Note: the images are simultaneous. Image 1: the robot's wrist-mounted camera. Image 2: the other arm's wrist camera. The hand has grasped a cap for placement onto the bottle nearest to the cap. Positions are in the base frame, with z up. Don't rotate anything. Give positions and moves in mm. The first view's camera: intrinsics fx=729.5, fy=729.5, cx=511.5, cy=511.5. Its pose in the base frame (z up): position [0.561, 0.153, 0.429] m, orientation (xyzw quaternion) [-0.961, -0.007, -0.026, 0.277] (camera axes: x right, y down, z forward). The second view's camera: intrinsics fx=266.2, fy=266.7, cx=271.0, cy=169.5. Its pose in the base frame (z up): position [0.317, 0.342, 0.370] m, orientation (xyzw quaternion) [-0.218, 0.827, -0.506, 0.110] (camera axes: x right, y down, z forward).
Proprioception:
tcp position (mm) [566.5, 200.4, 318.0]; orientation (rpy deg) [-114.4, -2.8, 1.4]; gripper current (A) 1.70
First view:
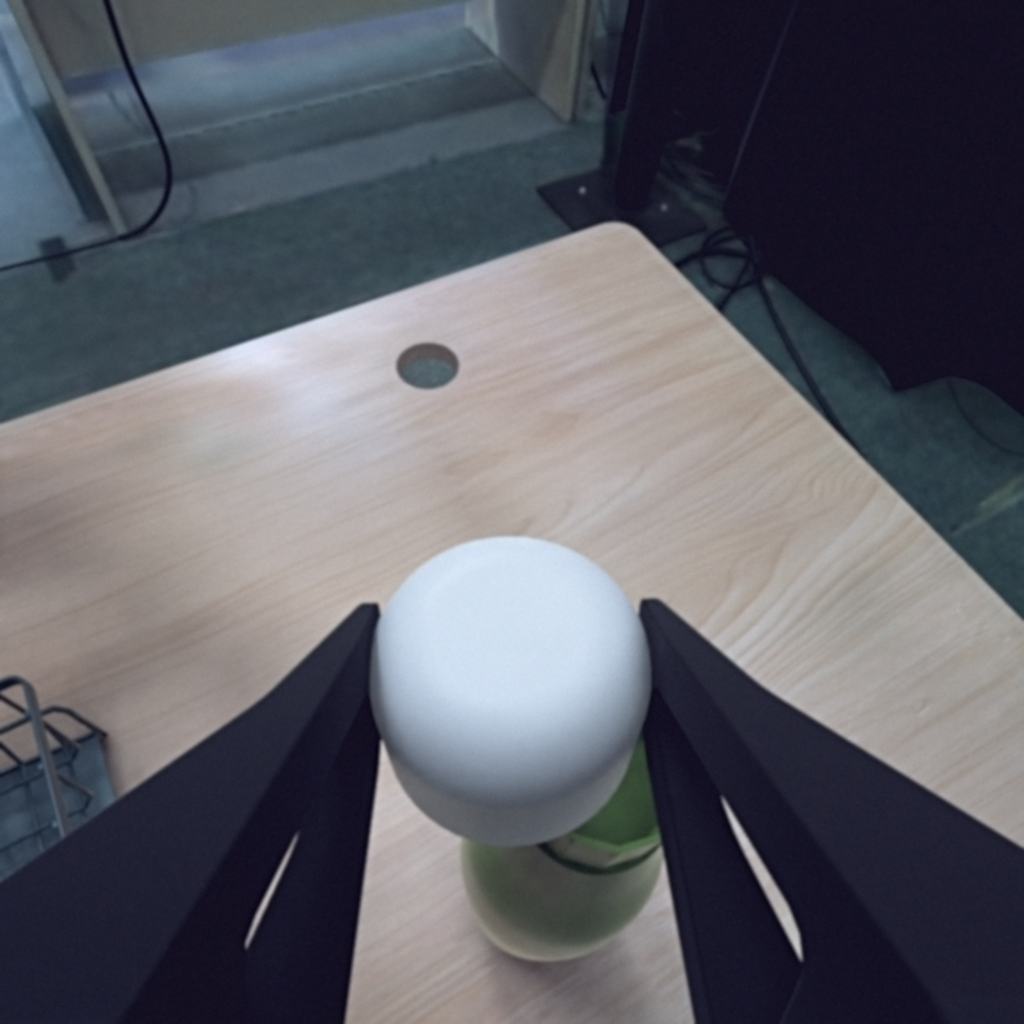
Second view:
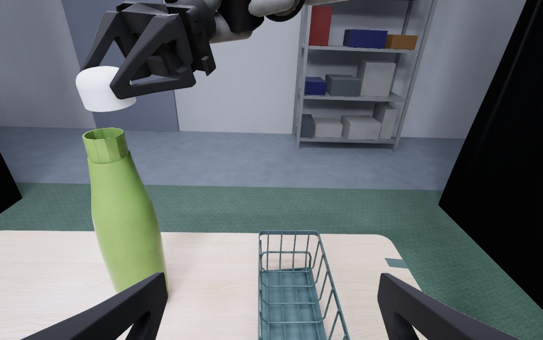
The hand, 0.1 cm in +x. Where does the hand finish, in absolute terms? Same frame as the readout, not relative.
[567.5, 200.4, 318.0]
